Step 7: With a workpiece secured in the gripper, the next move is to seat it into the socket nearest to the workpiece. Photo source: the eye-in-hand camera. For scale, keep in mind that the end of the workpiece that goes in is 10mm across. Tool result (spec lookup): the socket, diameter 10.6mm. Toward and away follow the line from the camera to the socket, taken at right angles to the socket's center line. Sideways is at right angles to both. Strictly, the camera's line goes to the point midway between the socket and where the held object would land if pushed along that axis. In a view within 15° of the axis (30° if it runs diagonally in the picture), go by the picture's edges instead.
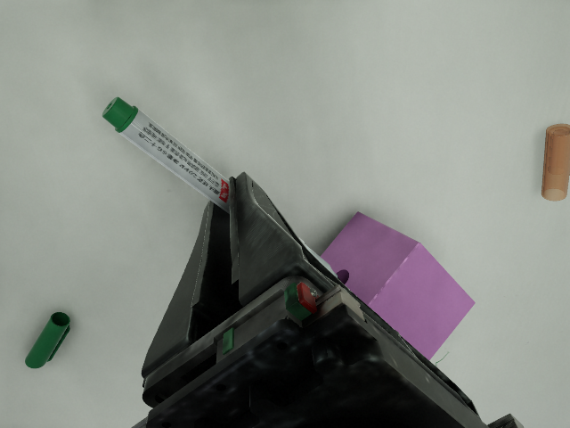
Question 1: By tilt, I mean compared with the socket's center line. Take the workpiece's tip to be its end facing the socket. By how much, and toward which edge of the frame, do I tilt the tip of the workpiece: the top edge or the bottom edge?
2° toward the bottom edge
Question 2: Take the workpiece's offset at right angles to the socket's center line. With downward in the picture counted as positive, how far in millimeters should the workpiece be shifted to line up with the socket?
-1.7 mm
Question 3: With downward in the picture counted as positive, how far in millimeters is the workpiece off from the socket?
+1.7 mm
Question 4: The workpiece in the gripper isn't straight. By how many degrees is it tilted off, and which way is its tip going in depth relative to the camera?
4°, tip away from the camera
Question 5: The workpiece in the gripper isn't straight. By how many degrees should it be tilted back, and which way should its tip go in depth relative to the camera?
4°, tip toward the camera
